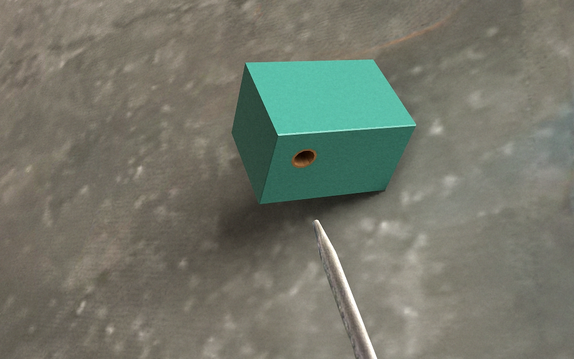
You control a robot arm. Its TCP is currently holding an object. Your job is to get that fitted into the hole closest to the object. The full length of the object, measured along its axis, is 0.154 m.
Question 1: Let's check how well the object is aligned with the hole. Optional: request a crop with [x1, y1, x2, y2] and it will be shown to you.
[200, 110, 400, 310]
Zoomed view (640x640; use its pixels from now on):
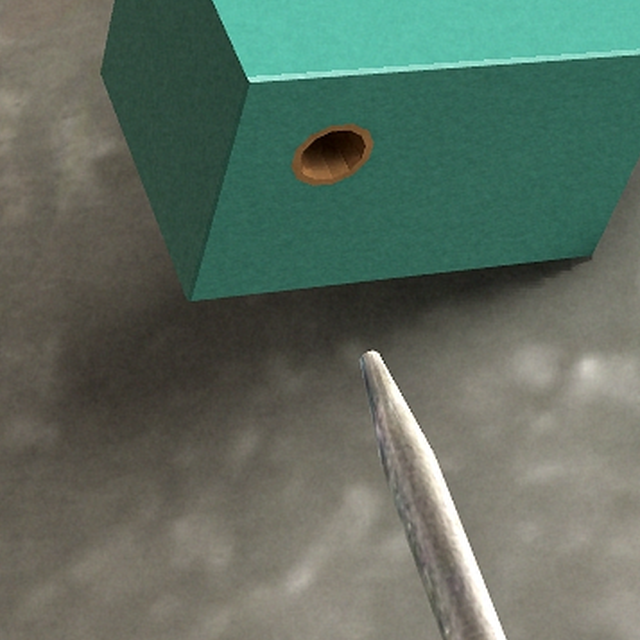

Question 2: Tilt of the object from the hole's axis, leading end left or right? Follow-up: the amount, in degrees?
Right, 3°

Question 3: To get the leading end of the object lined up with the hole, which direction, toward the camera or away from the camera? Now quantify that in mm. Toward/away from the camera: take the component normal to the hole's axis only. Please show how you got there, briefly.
Leading end at [369, 358], hole at [332, 155]
Gap along the axis ≈ 27.0 mm
Pushed straight in, it lands at [282, 163]
Its miss has a component of 13.8 px toward the camera
Scale that way ≈ 5.9 px/mm
Offset = 13.8 / 5.9 = 2.3 mm
Answer: Away, 2.3 mm

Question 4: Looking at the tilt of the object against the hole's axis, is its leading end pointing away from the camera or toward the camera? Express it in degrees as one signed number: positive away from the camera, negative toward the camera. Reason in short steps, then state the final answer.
Leading end at [369, 358]
30 mm back along its center line: [461, 603]
If it were straight, that would be at [486, 618]
The difference has a component of 20.2 px toward the camera
At about 4.98 px/mm, that's 20.2 / 4.98 = 4.1 mm
Its tail end leans asin(4.1 / 30) = 8° that way, so its leading end points away from the camera
Answer: 8

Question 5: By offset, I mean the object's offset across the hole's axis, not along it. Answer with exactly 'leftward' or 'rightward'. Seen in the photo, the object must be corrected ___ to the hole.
rightward

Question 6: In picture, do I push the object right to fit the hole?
Yes
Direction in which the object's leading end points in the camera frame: [-0.23, -0.66, 0.71]
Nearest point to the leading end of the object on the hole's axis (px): [423, 347]
